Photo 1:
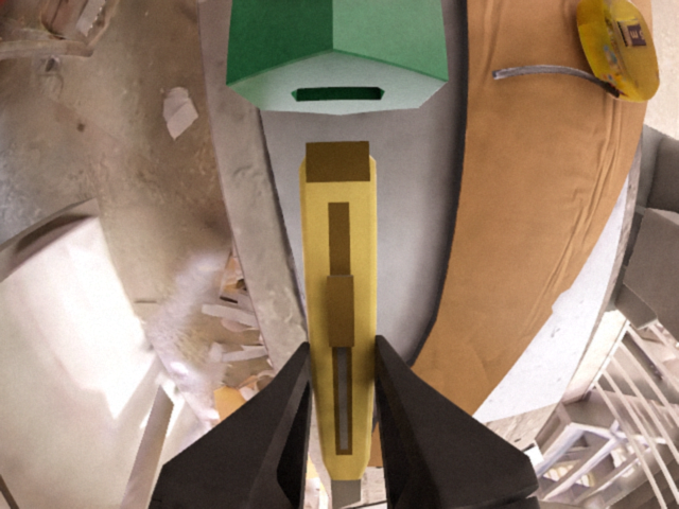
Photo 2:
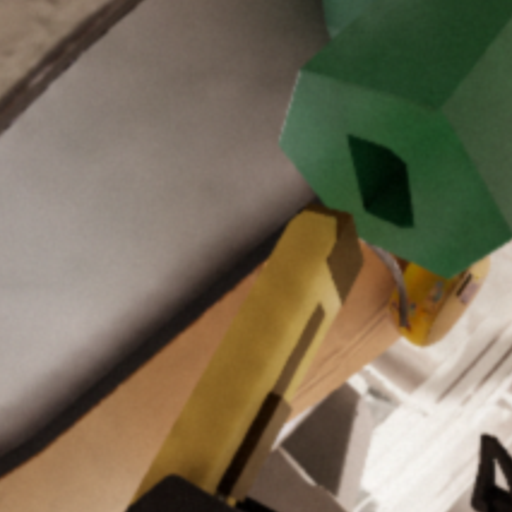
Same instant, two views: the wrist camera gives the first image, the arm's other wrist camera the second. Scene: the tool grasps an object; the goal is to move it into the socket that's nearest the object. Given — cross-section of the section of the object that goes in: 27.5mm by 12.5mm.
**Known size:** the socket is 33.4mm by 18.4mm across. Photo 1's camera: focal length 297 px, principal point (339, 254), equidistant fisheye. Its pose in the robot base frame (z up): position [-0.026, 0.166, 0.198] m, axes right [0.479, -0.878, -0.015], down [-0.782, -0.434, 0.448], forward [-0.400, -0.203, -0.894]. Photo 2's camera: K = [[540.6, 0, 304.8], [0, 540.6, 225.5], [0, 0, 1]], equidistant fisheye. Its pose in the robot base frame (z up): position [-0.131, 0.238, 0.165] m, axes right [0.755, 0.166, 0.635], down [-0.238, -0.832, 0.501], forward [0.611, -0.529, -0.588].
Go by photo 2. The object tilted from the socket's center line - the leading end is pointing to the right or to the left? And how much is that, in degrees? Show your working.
Leading end at (337, 233)
50 mm back along its center line: (246, 400)
If it were straight, that would be at (215, 382)
The difference has a component of 35.0 px to the right
At about 4.25 px/mm, that's 35.0 / 4.25 = 8.2 mm
Its back end leans asin(8.2 / 50) = 9° that way, so its leading end points to the left
So: left, 9°
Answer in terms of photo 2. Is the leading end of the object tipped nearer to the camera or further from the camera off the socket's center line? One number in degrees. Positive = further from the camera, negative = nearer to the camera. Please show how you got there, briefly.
If it were straight, the object would be seen about 66° from end-on
It's seen about 62° from end-on
Its back end leans 66 - 62 = 4° nearer to the camera, so its leading end points further from the camera
So: 4
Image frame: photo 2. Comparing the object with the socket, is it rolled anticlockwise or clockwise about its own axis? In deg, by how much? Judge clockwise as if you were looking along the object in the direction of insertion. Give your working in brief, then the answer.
Across its leading end, its midline runs from (316, 227) to (358, 239)
Matched to the socket, that would run from (316, 228) to (358, 239)
So it's rolled about 1° clockwise
So: clockwise, 1°
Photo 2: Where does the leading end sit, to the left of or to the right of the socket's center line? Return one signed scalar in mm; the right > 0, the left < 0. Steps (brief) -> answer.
Leading end at (337, 233), socket at (382, 186)
Gap along the axis ≈ 19.9 mm
Pushed straight in, it lands at (377, 183)
Its miss has a component of 5.5 px to the left
Scale that way ≈ 3.56 px/mm
Offset = 5.5 / 3.56 = 1.5 mm
So: -1.5
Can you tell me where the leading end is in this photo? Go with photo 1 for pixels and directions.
(337, 146)
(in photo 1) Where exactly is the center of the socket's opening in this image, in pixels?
(337, 93)
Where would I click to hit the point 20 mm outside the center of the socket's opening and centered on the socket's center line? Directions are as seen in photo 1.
(338, 146)
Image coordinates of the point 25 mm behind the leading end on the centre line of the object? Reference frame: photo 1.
(339, 213)
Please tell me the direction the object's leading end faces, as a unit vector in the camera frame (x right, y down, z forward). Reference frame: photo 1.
[-0.02, -1.00, -0.08]
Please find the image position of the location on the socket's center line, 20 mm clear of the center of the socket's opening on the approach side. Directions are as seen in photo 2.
(342, 236)
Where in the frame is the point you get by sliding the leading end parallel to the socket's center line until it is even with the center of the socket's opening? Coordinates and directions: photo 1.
(336, 95)
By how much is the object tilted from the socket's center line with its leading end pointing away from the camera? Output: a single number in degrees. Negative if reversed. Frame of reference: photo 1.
11
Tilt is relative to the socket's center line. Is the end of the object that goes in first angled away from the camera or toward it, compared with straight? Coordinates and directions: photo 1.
away
